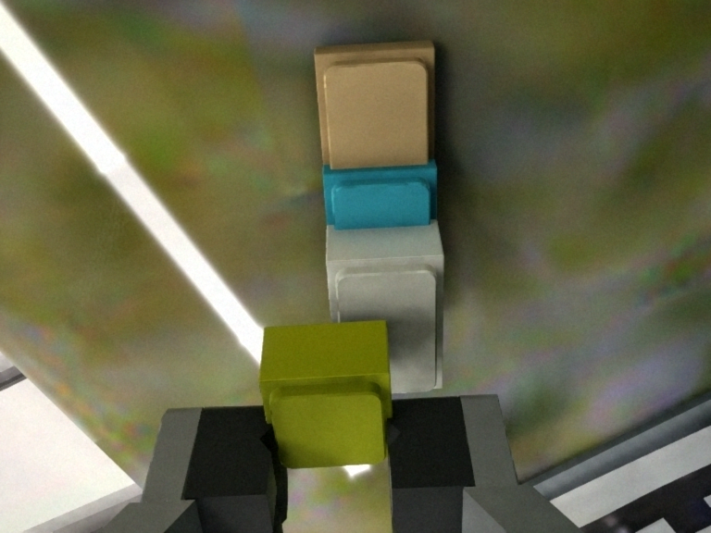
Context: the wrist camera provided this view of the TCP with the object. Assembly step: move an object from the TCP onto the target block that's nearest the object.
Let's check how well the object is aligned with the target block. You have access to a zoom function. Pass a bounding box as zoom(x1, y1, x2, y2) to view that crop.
zoom(200, 123, 610, 533)
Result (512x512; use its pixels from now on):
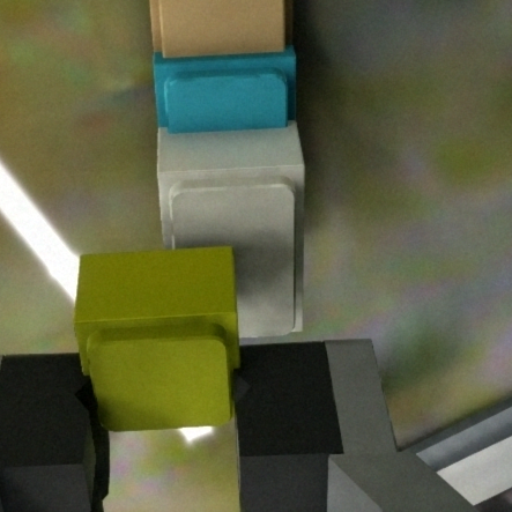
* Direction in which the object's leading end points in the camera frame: [-0.02, -0.63, 0.78]
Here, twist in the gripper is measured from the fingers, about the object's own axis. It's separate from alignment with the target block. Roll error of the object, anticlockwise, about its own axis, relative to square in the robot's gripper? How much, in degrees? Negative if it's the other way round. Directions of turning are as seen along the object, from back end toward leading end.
1
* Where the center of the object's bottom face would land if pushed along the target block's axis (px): [162, 271]
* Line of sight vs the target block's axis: 39°
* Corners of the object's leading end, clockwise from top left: [79, 254], [232, 244], [238, 348], [98, 357]
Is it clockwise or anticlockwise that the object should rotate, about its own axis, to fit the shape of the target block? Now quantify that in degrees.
Clockwise, 1°
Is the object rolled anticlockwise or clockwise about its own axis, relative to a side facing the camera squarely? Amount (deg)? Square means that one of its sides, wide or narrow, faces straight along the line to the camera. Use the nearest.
Anticlockwise, 5°
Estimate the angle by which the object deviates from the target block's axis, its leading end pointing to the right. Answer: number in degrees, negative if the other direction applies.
0
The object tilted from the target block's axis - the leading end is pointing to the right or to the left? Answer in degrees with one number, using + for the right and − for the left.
0
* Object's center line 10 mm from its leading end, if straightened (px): [161, 369]
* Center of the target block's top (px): [235, 267]
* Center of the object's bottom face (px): [162, 303]
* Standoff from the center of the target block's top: 5.5 mm
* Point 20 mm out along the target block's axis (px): [246, 398]
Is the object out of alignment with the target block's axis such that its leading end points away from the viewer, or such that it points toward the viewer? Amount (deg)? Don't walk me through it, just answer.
Toward, 5°
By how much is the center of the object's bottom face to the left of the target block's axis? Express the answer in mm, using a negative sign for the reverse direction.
8.1
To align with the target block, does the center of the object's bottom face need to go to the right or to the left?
Right
